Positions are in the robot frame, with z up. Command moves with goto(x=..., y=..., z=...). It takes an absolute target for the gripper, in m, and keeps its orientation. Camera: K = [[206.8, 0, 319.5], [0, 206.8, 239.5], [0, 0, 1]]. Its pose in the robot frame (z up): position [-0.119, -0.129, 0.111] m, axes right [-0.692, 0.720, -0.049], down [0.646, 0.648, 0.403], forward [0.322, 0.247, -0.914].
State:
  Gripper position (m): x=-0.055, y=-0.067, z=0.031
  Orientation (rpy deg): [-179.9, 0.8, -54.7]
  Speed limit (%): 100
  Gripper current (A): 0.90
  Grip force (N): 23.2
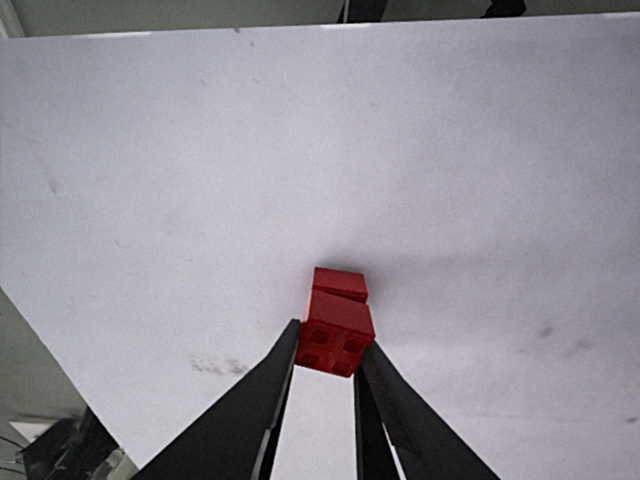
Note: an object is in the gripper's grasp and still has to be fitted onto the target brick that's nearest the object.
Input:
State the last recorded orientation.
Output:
[-179.9, 0.8, -54.7]

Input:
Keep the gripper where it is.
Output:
goto(x=-0.055, y=-0.067, z=0.031)
